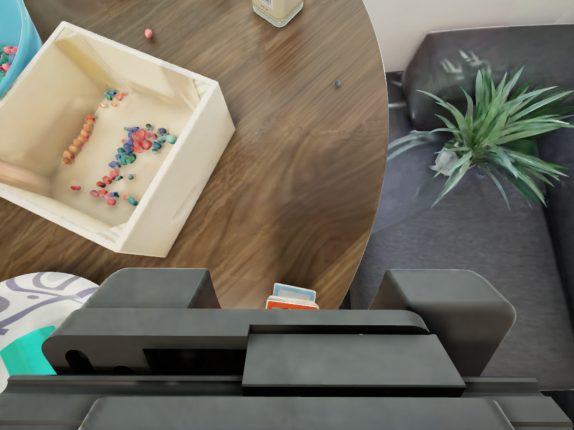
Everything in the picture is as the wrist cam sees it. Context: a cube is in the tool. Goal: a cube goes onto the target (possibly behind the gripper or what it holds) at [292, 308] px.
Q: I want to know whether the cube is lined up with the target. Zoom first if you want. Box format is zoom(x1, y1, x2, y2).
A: zoom(220, 270, 360, 410)
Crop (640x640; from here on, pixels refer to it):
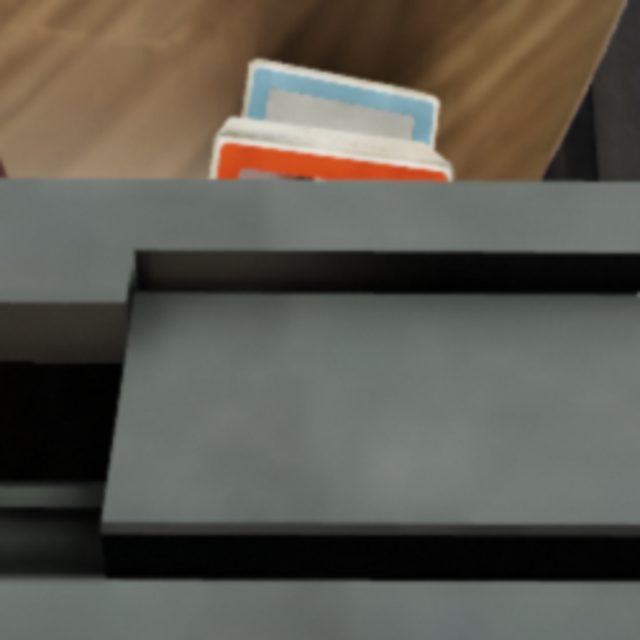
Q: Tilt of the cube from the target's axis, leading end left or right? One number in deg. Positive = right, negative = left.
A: -1
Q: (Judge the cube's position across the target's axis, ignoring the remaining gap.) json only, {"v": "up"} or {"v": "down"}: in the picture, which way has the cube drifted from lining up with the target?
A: {"v": "down"}
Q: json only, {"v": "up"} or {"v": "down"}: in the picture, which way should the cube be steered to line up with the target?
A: {"v": "up"}
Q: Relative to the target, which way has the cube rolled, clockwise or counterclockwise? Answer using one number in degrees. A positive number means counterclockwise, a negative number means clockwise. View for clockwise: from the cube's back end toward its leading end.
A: 3
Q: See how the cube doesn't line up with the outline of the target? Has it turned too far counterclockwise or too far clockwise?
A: counterclockwise
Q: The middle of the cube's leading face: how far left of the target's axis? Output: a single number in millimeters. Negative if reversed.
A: 3
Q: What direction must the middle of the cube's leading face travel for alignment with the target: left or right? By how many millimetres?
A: 3 mm right
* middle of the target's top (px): (331, 177)
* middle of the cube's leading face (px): (315, 237)
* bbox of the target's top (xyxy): [220, 65, 440, 293]
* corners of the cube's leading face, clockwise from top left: (227, 115), (428, 140), (406, 364), (198, 336)
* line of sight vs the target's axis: 8°
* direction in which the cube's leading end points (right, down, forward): [0.00, 0.19, 0.98]
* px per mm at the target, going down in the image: 7.0
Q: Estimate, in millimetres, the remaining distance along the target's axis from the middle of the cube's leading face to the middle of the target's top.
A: Hard to tell when looking along the axis: probably 0 to 13 mm. A look from the side would settle it.
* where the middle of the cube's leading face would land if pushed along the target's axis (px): (315, 228)
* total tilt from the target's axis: 1°
